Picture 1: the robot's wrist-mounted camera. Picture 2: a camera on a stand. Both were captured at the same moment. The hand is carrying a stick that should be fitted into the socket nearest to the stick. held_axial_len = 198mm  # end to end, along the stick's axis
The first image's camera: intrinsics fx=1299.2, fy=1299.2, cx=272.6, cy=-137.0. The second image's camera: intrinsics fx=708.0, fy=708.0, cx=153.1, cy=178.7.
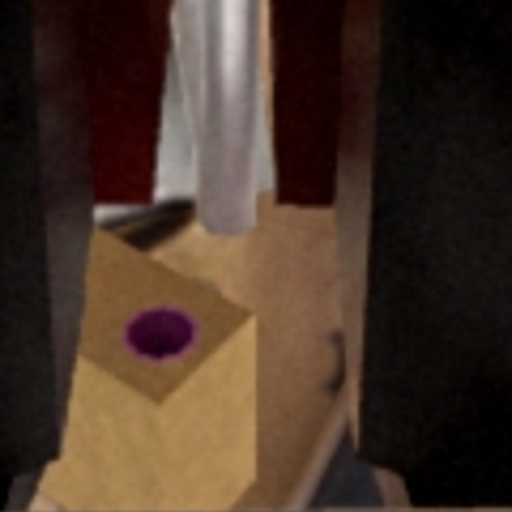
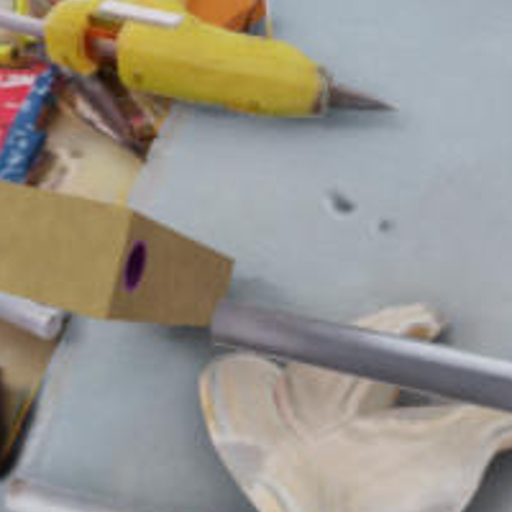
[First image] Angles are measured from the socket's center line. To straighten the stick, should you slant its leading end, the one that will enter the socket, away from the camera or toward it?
toward

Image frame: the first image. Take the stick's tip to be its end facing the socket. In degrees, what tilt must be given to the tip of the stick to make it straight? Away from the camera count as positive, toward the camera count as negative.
-3°

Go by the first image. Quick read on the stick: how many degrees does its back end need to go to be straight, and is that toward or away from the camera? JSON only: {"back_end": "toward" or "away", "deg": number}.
{"back_end": "away", "deg": 3}

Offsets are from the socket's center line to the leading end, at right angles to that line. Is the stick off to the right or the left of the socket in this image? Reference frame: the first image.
The right

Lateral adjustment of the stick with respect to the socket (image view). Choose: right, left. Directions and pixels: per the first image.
Left
